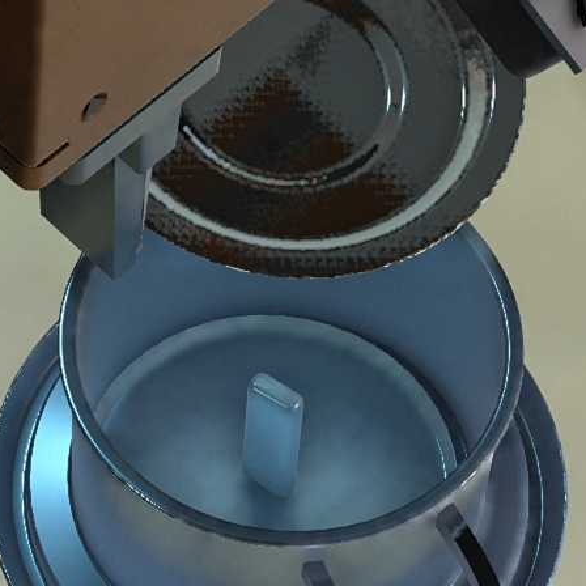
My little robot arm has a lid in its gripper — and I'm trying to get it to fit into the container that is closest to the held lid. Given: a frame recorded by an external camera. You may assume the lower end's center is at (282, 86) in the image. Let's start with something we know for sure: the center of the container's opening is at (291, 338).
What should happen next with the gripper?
Tilt the lid's rear end 6° left and 5° away from the camera, pivoting on its lower end. Shift the lid 0.5 cm right and 4.1 cm towards the camera. Then slide it straight in.
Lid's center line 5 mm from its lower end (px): (287, 70)
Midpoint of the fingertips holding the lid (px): (278, 78)
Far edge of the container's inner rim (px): (306, 160)
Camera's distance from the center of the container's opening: 47.0 cm
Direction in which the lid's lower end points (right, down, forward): [-0.12, 0.42, 0.90]
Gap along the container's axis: 0.7 cm
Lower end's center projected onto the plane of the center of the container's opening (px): (280, 113)
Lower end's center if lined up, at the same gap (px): (293, 313)
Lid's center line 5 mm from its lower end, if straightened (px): (283, 67)
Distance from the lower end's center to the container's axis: 4.1 cm
